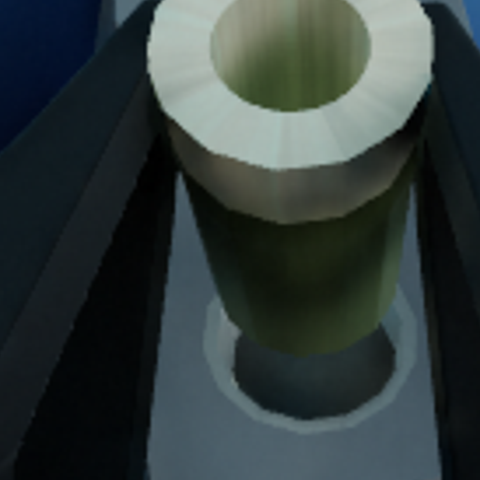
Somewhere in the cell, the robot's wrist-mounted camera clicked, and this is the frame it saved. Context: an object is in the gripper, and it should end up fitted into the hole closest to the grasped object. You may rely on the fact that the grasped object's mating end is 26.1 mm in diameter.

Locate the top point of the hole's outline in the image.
(312, 255)

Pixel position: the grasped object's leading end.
(305, 275)

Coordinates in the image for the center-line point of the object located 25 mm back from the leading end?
(300, 209)

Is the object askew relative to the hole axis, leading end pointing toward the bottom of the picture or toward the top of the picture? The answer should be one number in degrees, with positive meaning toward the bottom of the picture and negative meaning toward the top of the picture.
4

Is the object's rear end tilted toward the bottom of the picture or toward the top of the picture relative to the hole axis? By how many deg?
4 degrees up

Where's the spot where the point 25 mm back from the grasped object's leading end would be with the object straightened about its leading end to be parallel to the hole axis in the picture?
(298, 223)

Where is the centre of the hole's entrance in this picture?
(310, 336)

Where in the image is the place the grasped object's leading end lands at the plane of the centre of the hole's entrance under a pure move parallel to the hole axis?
(312, 325)

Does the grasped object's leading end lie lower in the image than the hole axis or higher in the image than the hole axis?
higher
